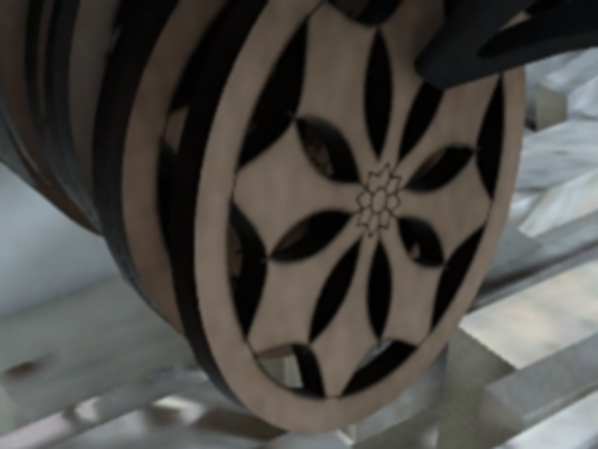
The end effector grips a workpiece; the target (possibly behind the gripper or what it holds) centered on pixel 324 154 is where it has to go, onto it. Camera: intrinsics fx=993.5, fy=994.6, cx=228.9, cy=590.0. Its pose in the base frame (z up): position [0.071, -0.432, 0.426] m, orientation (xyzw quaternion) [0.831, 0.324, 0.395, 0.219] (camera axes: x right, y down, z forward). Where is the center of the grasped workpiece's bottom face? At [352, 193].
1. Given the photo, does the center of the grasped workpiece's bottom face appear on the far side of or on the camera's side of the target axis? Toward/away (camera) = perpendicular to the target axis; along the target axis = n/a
camera's side
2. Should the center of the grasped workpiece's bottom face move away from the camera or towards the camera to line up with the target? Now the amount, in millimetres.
away, 6.0 mm
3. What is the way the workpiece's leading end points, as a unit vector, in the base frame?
[-0.01, -0.24, -0.97]
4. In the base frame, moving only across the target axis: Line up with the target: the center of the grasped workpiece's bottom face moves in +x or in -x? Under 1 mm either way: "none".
+x
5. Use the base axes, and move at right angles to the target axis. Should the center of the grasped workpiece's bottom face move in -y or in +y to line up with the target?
+y
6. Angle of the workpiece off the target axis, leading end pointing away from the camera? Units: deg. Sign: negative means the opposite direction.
-5.7
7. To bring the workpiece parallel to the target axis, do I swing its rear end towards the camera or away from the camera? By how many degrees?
towards, 5.7°
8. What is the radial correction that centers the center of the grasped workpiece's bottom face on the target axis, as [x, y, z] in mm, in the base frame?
[3.9, 6.5, 0.0]
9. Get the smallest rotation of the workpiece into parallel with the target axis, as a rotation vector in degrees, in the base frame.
[14, -1, 0]
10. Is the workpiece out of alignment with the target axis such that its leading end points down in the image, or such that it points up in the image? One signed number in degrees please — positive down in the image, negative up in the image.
12.6
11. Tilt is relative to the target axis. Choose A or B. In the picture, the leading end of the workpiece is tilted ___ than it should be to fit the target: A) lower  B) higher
A
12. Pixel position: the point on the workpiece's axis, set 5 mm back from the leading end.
[366, 197]
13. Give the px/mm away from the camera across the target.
2.5
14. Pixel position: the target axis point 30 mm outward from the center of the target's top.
[385, 193]
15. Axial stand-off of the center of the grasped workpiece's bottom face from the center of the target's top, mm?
25.0 mm
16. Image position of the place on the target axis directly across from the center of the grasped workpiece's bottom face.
[374, 186]
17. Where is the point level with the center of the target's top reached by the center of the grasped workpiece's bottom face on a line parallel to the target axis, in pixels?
[303, 161]
